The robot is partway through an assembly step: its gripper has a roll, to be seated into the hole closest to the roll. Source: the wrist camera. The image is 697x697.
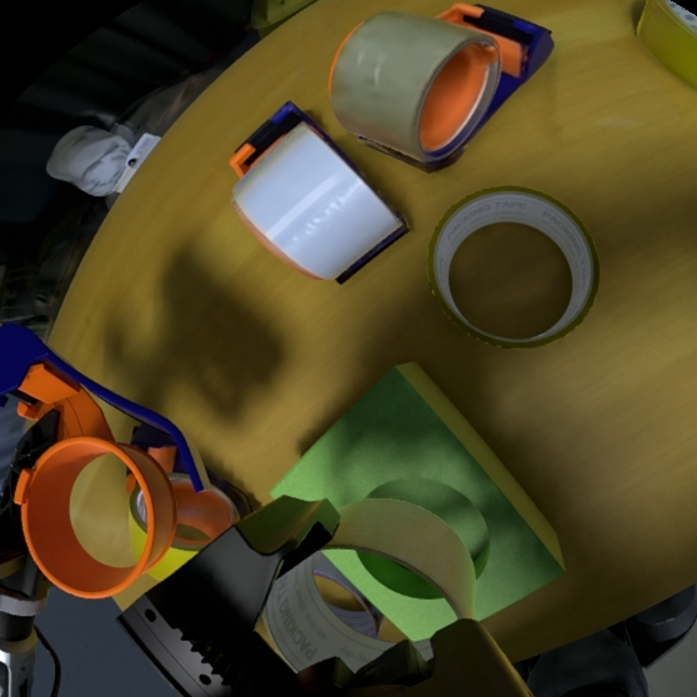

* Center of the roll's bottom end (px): [388, 579]
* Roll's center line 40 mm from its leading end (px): [362, 633]
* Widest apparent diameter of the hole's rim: 141 px
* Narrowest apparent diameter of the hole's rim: 118 px
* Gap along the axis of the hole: 47.6 mm
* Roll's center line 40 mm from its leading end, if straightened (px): [359, 639]
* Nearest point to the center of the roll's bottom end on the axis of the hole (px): [397, 594]
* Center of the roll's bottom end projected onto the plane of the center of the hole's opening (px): [411, 531]
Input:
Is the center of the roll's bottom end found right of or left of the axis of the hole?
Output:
Left
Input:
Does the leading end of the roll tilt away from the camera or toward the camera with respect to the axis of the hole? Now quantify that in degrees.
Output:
Away, 5°
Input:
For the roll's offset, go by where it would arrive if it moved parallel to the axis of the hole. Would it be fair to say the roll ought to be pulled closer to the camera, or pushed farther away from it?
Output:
pushed
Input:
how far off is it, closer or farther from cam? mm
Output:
closer, 5.7 mm
